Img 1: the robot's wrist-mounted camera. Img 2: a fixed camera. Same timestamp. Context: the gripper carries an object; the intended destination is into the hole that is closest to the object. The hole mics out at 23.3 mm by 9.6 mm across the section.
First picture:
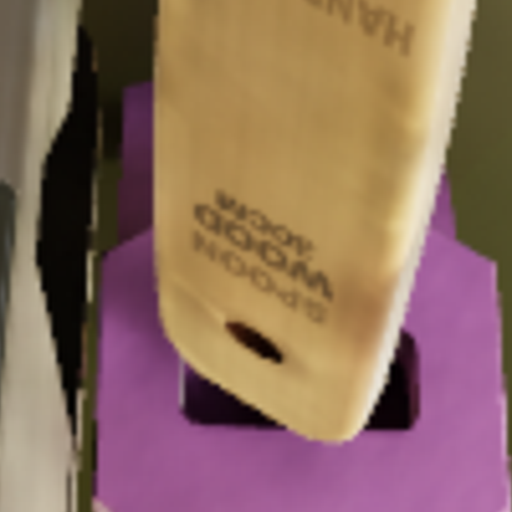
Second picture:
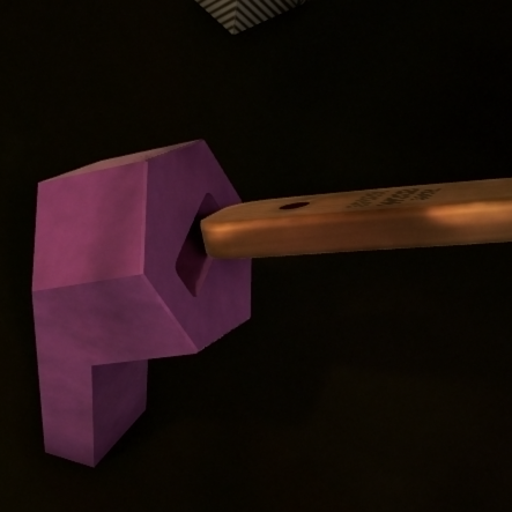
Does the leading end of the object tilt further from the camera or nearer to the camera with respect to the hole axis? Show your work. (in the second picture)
Leading end at (210, 231)
50 mm back along its center line: (442, 208)
If it were straight, that would be at (437, 193)
The difference has a component of 3.9 px further from the camera
At about 1.98 px/mm, that's 3.9 / 1.98 = 2.0 mm
Its tail end leans asin(2.0 / 50) = 2° that way, so its leading end points nearer to the camera
So: Nearer
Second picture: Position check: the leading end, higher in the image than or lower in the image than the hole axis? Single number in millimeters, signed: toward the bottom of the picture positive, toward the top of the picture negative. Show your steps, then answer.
Leading end at (210, 231), hole at (201, 243)
Gap along the axis ≈ 1.3 mm
Pushed straight in, it lands at (205, 232)
Its miss has a component of 10.0 px toward the top of the picture
Scale that way ≈ 4.9 px/mm
Offset = 10.0 / 4.9 = 2.0 mm
So: -2.0
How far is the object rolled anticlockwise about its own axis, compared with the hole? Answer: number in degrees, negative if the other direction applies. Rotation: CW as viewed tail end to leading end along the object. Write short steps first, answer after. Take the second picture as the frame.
Across its leading end, its midline runs from (207, 214) to (214, 249)
Matched to the hole, that would run from (203, 218) to (217, 244)
So it's rolled about 29° clockwise
So: -29
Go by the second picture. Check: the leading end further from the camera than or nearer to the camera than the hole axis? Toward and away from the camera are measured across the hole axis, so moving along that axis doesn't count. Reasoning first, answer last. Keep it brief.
The second picture: leading end at (210, 231), hole at (201, 243)
The first picture: leading end at (269, 375), hole at (299, 376)
Let g be the gap along the axis, d the offset away from the second picture's camera, and s the offset downward in the second picture
s ≈ -2.0 mm
In the second picture it looks 2.2 mm out along the axis: 0.85 g + 0.53 d = 2.2
In the first picture it looks -2.9 mm across the axis (right is positive): -0.86 d + 0.51 s = -2.9
Solving: g = 1.2 mm, d = 2.2 mm
So: Further
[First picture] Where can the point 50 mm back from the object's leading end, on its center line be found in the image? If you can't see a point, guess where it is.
(285, 180)
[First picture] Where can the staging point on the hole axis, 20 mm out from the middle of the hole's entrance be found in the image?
(305, 325)
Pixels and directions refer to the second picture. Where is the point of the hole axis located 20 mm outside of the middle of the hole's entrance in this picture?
(286, 229)
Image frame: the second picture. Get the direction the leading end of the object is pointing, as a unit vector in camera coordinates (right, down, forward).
[-0.89, 0.05, 0.45]
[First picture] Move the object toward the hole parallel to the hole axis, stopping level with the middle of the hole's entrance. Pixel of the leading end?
(268, 378)
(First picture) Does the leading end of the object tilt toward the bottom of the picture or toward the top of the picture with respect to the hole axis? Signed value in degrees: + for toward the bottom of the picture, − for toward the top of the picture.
+4
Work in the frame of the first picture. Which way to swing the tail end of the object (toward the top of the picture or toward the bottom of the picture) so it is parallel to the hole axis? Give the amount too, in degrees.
Down, 4°
